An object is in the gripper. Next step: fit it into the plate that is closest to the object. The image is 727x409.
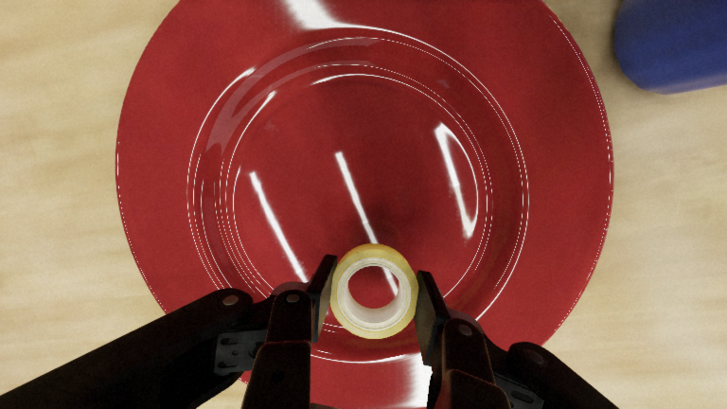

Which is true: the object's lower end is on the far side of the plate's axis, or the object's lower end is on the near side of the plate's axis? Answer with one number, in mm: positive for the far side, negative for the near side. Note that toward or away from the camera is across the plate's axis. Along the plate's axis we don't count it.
+29.7

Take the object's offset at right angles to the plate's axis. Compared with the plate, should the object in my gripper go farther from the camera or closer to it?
It should go closer to the camera.

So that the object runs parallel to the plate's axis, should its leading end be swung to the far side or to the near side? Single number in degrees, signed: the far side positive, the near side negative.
-11
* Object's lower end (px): (373, 283)
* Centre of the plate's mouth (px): (348, 223)
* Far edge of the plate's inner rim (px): (326, 367)
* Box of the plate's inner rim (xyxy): [177, 14, 538, 370]
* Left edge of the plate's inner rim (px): (176, 192)
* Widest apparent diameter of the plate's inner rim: 365 px
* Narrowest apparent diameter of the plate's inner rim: 351 px
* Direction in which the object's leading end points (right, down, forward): [0.03, -0.02, 1.00]
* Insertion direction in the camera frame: [0.07, -0.21, 0.98]
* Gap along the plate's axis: 6.3 mm
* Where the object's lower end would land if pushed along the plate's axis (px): (373, 277)
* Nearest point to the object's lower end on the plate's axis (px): (347, 227)
